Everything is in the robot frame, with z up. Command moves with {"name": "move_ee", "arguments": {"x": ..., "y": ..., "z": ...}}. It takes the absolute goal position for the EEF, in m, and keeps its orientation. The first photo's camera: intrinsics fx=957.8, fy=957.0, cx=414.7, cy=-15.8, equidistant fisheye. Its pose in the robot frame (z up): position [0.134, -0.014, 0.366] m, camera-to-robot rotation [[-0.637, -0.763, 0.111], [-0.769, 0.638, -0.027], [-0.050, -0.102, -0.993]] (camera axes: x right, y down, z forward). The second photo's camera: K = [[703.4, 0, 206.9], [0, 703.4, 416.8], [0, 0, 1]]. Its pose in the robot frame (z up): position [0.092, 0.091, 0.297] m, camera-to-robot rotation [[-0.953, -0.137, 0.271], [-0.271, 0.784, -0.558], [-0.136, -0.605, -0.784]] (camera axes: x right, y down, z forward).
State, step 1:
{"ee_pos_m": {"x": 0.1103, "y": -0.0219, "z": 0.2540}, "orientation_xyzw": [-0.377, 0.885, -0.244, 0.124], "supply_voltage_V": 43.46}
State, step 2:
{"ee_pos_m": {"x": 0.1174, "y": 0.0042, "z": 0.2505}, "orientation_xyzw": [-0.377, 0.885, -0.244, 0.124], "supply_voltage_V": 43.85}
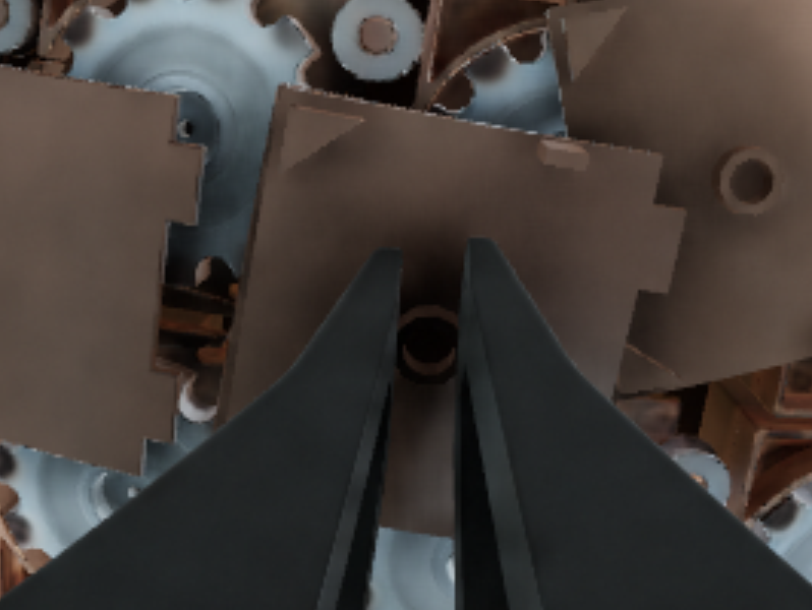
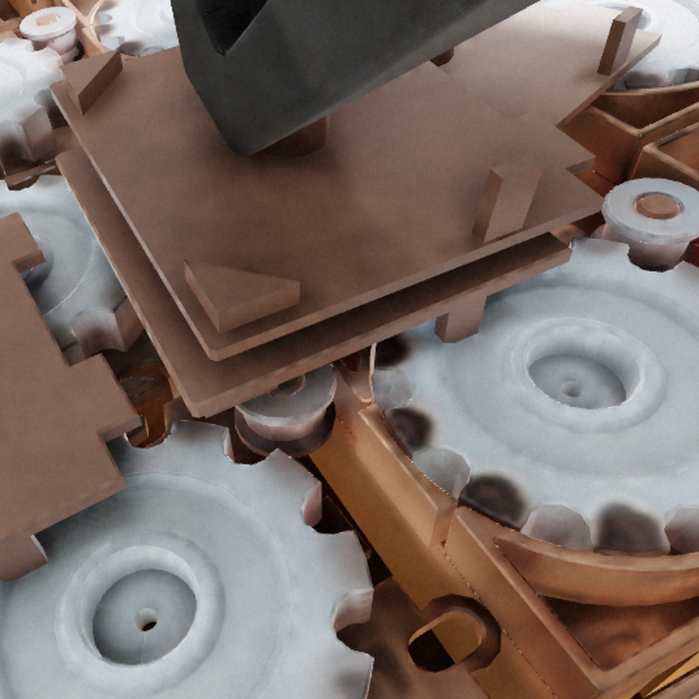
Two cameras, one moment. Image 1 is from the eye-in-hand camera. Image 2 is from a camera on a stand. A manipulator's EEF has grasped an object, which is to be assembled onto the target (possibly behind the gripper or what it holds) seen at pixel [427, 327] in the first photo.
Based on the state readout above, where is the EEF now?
{"x": 0.1174, "y": 0.0042, "z": 0.2505}
